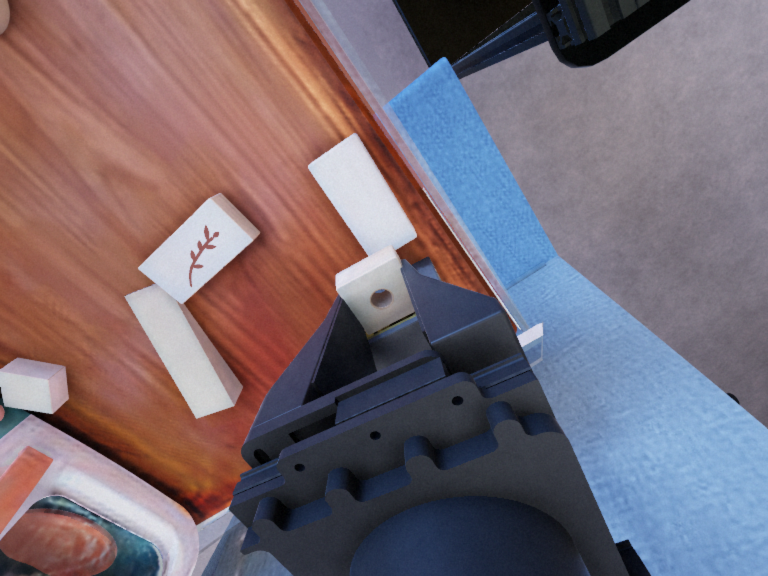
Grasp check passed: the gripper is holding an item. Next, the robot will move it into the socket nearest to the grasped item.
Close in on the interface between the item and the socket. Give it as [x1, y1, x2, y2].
[330, 230, 480, 380]
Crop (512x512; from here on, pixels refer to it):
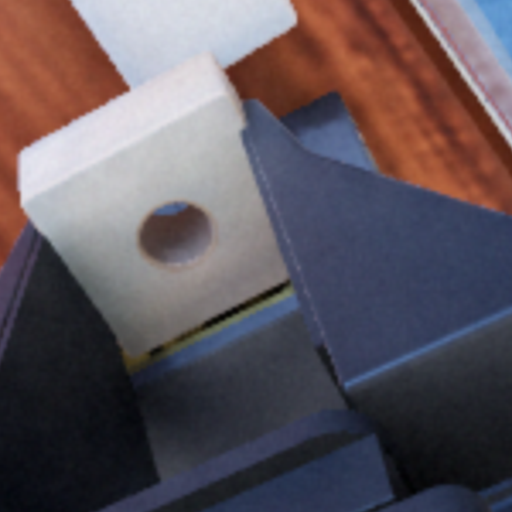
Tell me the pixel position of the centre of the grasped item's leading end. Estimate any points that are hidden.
[219, 284]
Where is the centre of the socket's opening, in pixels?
[178, 310]
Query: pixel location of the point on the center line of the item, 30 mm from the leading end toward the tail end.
[116, 121]
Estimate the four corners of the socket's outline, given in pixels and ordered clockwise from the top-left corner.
[83, 328], [272, 233], [286, 289], [79, 391]
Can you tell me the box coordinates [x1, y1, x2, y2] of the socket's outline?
[79, 233, 286, 391]
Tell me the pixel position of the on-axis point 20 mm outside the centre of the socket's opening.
[109, 202]
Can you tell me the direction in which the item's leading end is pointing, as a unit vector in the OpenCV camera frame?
[0.47, 0.75, 0.47]
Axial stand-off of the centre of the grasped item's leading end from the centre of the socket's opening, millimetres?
1.5 mm
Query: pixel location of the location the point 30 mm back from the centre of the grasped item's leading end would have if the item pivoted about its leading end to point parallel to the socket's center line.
[114, 114]
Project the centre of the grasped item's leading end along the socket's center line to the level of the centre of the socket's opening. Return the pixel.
[223, 292]
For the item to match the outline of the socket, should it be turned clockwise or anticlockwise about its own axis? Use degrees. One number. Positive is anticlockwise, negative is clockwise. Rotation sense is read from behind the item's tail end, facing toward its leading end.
-3
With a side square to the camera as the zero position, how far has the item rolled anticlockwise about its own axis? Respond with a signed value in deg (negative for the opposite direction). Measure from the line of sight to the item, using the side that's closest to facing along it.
-9
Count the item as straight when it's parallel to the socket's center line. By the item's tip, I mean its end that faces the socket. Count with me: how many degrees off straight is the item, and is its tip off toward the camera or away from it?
5 degrees, away from the camera.
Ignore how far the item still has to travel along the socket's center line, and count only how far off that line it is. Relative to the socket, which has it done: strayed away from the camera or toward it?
toward
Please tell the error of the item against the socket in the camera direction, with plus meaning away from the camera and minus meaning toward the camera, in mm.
-2.9 mm
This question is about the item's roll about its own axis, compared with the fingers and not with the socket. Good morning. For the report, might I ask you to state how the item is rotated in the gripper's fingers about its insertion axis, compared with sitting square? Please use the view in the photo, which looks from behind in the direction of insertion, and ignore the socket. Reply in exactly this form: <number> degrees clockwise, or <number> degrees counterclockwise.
3 degrees counterclockwise
